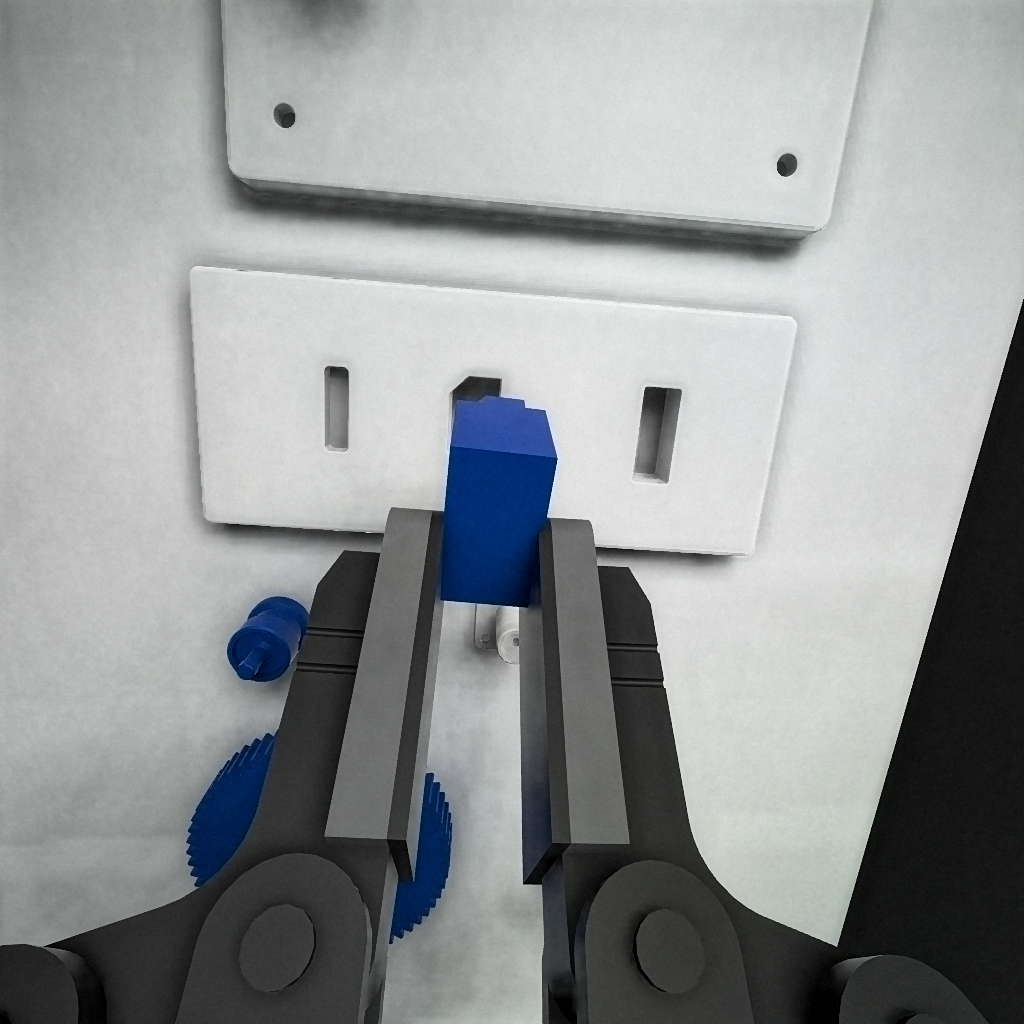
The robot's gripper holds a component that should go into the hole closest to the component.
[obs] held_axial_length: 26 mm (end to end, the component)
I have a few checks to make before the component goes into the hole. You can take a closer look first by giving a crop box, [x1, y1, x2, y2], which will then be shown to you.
[370, 340, 640, 610]
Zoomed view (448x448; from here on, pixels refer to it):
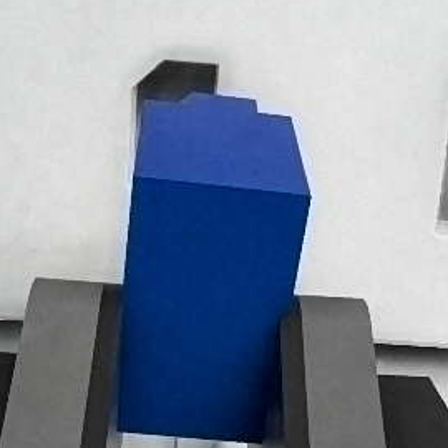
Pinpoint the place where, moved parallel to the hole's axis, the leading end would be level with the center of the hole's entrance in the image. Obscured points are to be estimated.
(202, 140)
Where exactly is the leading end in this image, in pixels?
(202, 178)
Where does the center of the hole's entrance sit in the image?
(171, 140)
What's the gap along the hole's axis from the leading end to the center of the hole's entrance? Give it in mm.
Unclear when looking along the axis: about 24 to 37 mm. A side view would settle it.
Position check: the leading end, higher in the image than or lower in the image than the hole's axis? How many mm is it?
Lower, 0.1 mm
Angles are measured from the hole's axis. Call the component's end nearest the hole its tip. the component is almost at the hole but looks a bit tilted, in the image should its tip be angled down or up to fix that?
its tip should be angled down.
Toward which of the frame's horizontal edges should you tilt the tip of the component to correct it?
Toward the bottom edge
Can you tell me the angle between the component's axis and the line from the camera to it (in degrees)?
23°
